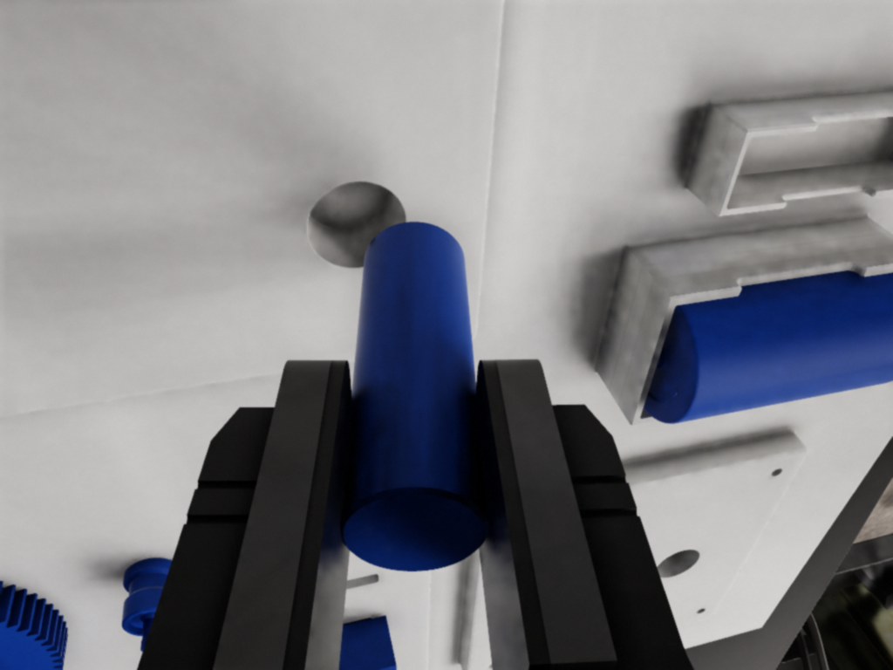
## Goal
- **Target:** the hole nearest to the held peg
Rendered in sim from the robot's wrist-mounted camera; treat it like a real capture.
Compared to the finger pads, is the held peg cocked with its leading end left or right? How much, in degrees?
0 degrees
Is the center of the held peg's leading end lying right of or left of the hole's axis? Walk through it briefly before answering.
Leading end at (414, 262), hole at (357, 226)
Gap along the axis ≈ 13.0 mm
Pushed straight in, it lands at (397, 221)
Its miss has a component of 39.7 px right
Scale that way ≈ 5.8 px/mm
Offset = 39.7 / 5.8 = 6.8 mm
So: Right
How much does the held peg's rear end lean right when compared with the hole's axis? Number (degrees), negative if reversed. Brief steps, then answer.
Leading end at (414, 262)
30 mm back along its center line: (414, 402)
If it were straight, that would be at (468, 393)
The difference has a component of 53.7 px left
At about 7.85 px/mm, that's 53.7 / 7.85 = 6.8 mm
Its rear end leans asin(6.8 / 30) = 13° that way, so its leading end points right
So: -13
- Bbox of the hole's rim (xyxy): [307, 182, 405, 268]
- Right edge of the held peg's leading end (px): (463, 252)
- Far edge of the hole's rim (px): (372, 264)
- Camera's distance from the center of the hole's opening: 12.0 cm
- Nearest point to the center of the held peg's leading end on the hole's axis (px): (371, 269)
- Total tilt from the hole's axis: 13 degrees
